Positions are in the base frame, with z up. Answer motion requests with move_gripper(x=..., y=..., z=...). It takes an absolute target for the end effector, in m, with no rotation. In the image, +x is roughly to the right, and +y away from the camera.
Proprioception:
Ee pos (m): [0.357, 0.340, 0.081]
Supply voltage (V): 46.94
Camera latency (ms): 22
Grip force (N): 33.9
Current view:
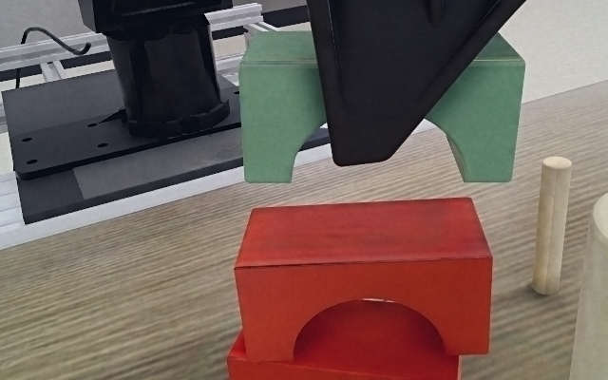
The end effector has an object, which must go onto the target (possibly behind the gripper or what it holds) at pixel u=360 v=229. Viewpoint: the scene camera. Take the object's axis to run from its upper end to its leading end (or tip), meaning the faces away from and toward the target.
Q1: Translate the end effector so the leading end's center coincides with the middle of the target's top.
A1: move_gripper(x=0.353, y=0.333, z=0.065)
